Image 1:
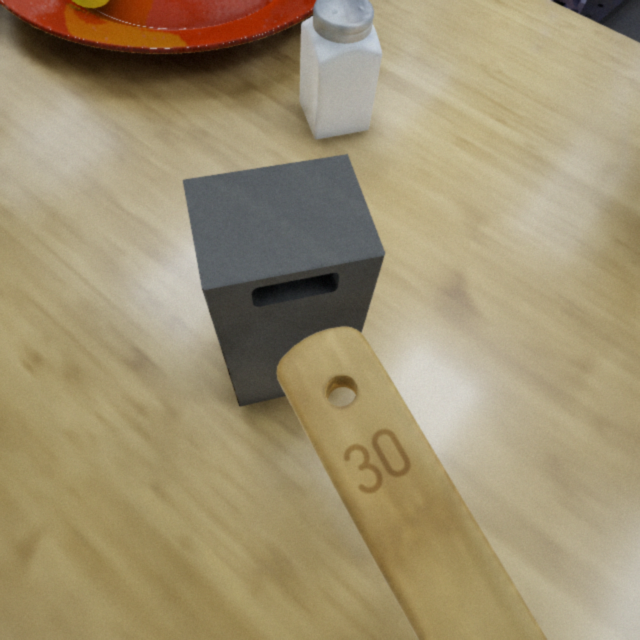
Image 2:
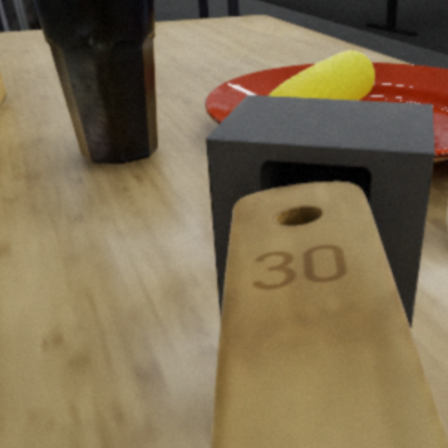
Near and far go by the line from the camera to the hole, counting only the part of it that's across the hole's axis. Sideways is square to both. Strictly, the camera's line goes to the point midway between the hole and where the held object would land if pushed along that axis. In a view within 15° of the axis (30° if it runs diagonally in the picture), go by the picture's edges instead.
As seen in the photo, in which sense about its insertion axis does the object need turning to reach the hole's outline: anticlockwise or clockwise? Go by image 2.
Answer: clockwise
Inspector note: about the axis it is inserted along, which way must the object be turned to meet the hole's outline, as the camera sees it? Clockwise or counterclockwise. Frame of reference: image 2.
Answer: clockwise
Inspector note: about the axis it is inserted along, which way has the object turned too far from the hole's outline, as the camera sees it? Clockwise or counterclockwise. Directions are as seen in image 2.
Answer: counterclockwise
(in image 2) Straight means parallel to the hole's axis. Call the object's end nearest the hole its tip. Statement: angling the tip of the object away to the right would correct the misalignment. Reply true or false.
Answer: true
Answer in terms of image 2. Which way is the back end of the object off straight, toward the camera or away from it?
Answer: Toward the camera, by 6°.
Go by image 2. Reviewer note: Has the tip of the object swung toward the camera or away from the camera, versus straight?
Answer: The tip has swung 6° away from the camera.
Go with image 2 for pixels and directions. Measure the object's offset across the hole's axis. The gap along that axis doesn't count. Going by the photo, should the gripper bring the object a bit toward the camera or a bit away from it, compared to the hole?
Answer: A bit away from the camera, 4 mm.
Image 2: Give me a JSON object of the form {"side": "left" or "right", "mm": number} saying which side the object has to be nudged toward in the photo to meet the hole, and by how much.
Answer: {"side": "right", "mm": 2}
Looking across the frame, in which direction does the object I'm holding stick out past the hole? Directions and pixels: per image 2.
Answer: To the left.
